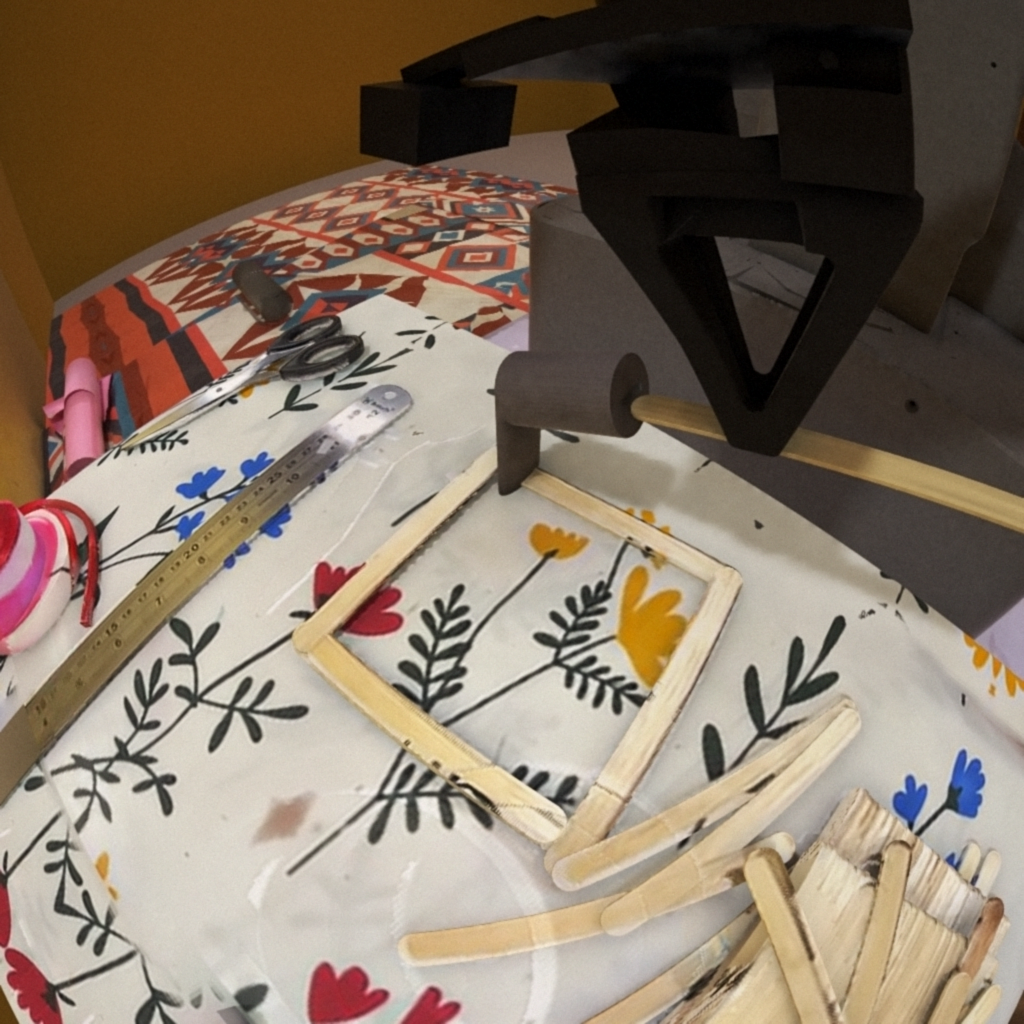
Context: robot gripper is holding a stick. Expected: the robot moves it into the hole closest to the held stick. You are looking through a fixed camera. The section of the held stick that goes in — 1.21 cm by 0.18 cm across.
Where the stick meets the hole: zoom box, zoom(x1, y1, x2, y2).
zoom(600, 330, 740, 470)
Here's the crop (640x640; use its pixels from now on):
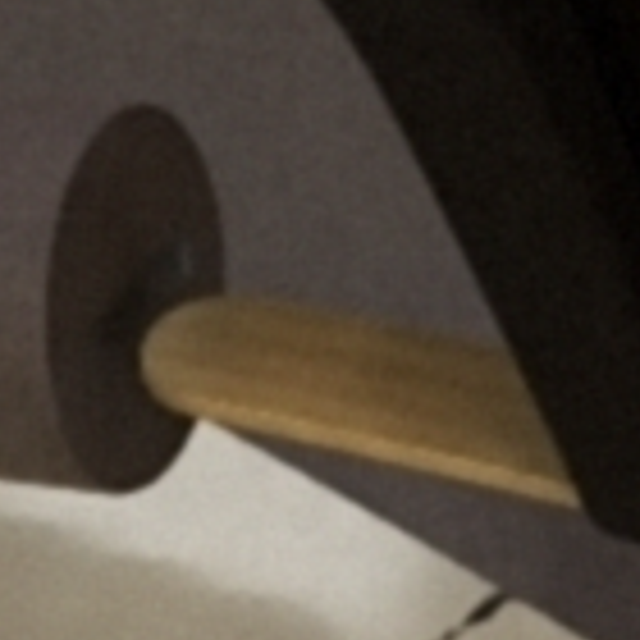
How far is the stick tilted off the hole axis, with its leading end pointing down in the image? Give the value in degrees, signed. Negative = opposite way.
-6
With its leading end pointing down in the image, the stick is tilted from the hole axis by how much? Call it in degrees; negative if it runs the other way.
-6
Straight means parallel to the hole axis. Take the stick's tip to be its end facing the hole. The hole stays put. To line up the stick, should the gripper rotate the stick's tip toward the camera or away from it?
Rotate the tip 3° away from the camera.
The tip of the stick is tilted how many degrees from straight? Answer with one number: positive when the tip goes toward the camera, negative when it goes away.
+3°
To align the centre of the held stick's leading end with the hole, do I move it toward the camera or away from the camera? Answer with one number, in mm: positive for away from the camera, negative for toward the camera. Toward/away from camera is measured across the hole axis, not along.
1.3
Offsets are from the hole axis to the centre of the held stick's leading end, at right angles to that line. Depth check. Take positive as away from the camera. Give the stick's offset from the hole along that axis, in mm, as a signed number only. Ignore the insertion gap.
-1.3
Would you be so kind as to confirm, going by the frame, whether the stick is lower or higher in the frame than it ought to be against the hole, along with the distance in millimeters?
Lower, 2.6 mm
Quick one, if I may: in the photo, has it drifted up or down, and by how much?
Down, 2.6 mm
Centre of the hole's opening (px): x=141, y=299
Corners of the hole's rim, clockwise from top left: x=177, y=242, x=183, y=274, x=103, y=359, x=97, y=325
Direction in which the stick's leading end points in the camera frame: [-0.79, -0.28, 0.55]
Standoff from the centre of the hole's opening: 1.5 mm
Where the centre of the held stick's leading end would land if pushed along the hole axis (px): x=130, y=337
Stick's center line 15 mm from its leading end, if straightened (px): x=354, y=359
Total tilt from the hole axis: 7 deg
